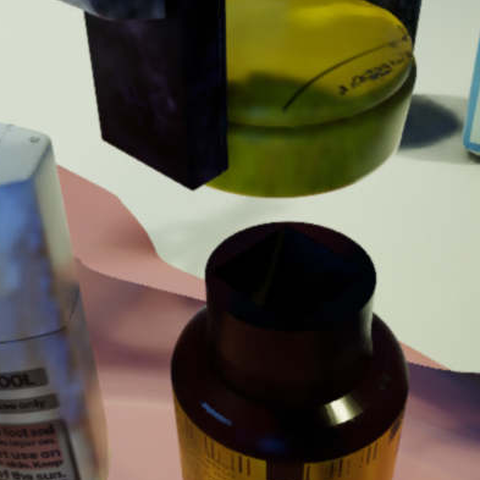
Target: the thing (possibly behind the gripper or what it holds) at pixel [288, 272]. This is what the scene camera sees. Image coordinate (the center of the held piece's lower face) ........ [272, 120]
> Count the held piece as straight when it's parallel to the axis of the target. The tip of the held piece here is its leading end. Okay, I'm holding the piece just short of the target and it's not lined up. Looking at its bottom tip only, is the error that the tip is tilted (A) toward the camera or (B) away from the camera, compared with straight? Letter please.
B

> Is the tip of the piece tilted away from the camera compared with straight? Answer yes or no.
yes

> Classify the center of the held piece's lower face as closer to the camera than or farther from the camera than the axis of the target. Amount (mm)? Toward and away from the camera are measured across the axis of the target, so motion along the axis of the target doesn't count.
0.0 mm

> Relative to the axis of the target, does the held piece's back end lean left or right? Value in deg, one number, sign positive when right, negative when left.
+2

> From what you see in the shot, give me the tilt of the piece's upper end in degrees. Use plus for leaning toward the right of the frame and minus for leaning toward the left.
2°

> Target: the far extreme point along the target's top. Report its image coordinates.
[288, 220]

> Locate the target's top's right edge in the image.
[377, 273]

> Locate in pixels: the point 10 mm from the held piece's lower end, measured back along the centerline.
[275, 65]

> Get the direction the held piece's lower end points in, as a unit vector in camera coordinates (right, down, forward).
[0.08, 0.73, 0.68]

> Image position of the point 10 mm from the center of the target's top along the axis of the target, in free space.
[289, 230]

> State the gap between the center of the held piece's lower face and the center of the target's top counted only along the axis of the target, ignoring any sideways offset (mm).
32.5

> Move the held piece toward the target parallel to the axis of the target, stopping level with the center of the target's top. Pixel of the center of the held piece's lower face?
[271, 271]

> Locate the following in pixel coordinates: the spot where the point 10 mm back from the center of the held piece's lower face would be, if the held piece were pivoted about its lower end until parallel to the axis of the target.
[273, 63]
